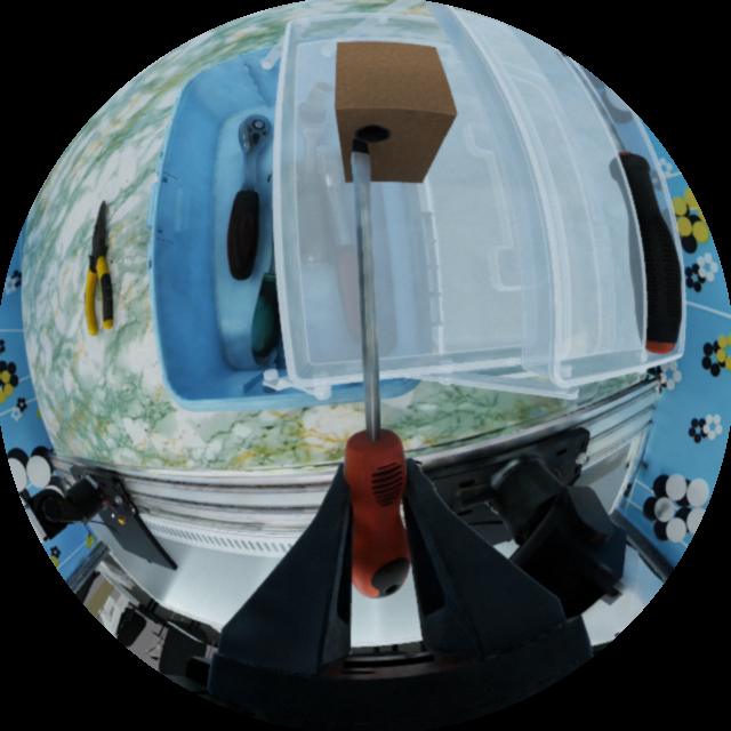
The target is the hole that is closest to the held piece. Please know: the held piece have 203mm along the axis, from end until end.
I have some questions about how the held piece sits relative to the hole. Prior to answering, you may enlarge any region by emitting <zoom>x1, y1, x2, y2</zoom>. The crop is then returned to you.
<zoom>300, 80, 420, 200</zoom>
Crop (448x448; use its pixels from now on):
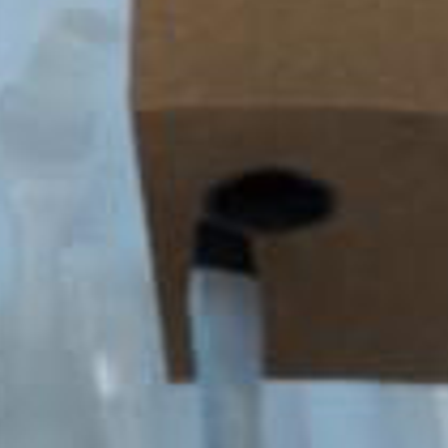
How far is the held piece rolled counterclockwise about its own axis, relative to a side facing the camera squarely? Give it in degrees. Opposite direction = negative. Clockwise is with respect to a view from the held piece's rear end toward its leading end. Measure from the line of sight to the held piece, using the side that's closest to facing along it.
-26
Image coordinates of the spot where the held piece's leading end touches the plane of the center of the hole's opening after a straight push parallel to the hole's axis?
[220, 207]
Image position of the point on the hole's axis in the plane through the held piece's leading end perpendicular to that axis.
[272, 224]
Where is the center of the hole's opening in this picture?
[271, 204]
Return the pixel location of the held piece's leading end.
[221, 227]
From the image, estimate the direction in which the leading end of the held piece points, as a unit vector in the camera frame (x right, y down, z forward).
[-0.04, -0.97, -0.23]
